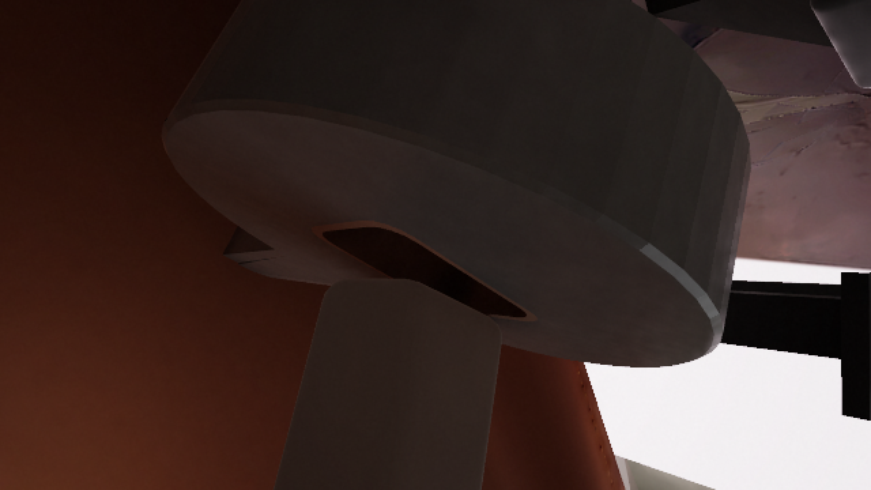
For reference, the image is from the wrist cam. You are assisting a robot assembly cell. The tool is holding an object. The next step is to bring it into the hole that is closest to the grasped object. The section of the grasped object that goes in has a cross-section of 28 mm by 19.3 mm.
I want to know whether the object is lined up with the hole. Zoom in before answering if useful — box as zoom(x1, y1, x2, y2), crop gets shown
zoom(280, 150, 610, 480)
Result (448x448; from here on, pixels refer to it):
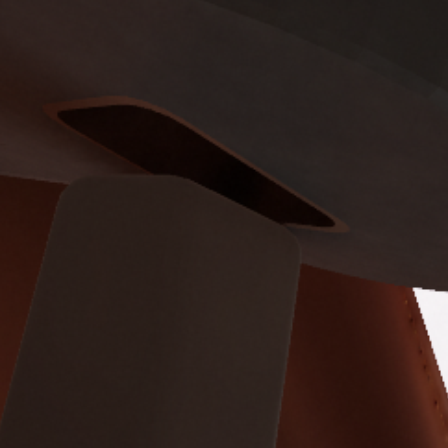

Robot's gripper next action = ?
Swing the object's back end 10 deg left, pivoting on its leading end. Roll it 13 deg counterclockwise, as seen from its back end. Shift the object 0.08 cm left and 0.61 cm to the near side. Then push it straight in.
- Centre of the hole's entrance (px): (196, 171)
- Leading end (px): (192, 200)
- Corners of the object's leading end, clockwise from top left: (63, 167), (182, 167), (306, 229), (199, 223)
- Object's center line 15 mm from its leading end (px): (167, 329)
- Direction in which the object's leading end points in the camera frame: [0.18, -0.94, 0.30]
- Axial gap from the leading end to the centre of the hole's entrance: 0.20 cm
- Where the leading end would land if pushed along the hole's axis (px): (198, 185)
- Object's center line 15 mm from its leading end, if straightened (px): (145, 323)
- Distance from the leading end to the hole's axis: 0.61 cm
